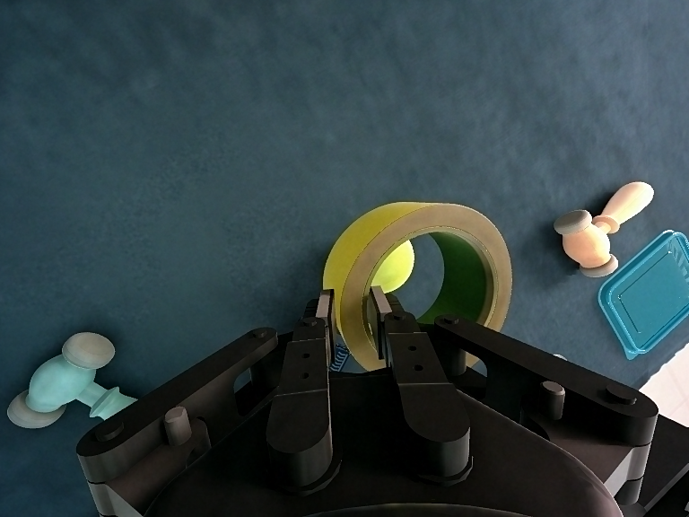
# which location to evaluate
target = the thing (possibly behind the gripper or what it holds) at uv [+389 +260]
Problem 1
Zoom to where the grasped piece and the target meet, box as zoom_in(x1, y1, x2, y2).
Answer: zoom_in(270, 140, 530, 400)
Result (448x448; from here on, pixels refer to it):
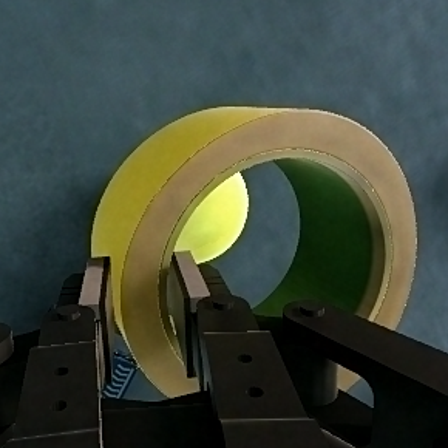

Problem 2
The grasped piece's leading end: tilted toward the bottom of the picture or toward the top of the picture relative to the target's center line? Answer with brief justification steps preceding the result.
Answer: Leading end at (217, 235)
30 mm back along its center line: (252, 258)
If it were straight, that would be at (247, 246)
The difference has a component of 10.3 px toward the bottom of the picture
At about 2.86 px/mm, that's 10.3 / 2.86 = 3.6 mm
Its back end leans asin(3.6 / 30) = 7° that way, so its leading end points toward the top of the picture
Final answer: Up

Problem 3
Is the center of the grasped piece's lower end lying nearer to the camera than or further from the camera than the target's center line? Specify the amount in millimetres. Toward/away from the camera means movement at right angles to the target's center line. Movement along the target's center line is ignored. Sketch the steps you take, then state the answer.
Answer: Leading end at (217, 235), target at (205, 207)
Gap along the axis ≈ 31.2 mm
Pushed straight on, it lands at (193, 227)
Its miss has a component of 5.7 px nearer to the camera
Scale that way ≈ 2.03 px/mm
Offset = 5.7 / 2.03 = 2.8 mm
Final answer: Nearer, 2.8 mm

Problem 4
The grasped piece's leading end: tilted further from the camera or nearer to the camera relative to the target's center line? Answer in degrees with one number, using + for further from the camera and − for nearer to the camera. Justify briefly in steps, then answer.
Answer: If it were straight, the grasped piece would be seen about 22° from end-on
It's seen about 29° from end-on
Its back end leans 29 - 22 = 7° further from the camera, so its leading end points nearer to the camera
Final answer: -7

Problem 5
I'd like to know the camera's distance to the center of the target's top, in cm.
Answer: 23.4 cm

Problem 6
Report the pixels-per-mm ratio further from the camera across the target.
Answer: 2.0

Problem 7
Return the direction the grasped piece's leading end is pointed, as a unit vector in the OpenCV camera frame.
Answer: [-0.24, -0.20, 0.95]

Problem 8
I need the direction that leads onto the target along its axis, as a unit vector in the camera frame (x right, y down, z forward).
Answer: [-0.18, -0.06, 0.98]
